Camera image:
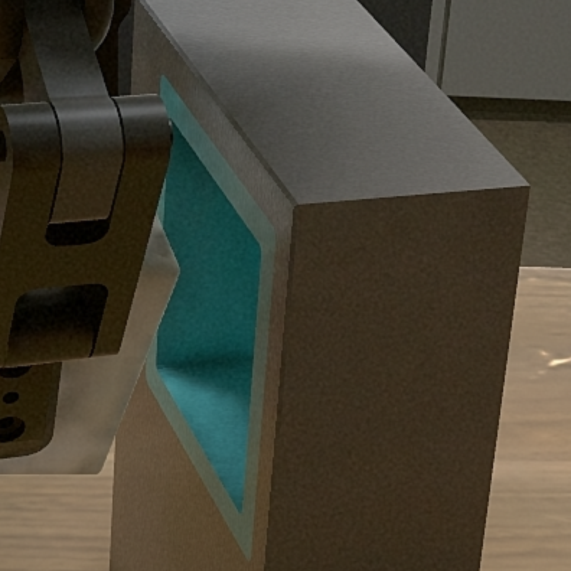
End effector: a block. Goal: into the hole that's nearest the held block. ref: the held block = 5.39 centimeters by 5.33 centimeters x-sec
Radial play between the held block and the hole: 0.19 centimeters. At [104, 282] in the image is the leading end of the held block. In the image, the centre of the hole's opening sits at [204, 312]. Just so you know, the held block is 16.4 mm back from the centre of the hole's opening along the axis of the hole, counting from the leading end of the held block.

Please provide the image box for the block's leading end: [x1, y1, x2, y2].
[34, 87, 184, 478]

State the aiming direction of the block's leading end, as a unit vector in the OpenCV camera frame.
[0.87, 0.03, 0.49]

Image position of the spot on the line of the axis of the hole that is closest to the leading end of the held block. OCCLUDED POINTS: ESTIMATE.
[121, 320]

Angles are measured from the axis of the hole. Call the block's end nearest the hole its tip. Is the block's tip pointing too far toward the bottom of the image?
Yes

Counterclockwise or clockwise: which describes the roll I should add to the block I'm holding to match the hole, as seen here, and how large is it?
Counterclockwise, 14°.

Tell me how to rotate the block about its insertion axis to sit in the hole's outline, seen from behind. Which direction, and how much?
Counterclockwise, 14 degrees

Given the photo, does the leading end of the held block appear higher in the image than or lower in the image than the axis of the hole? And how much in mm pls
higher, 8 mm

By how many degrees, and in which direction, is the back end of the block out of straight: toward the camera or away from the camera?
8°, toward the camera

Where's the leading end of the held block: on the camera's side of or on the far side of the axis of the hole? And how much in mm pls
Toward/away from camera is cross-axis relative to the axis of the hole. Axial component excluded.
far side, 10 mm
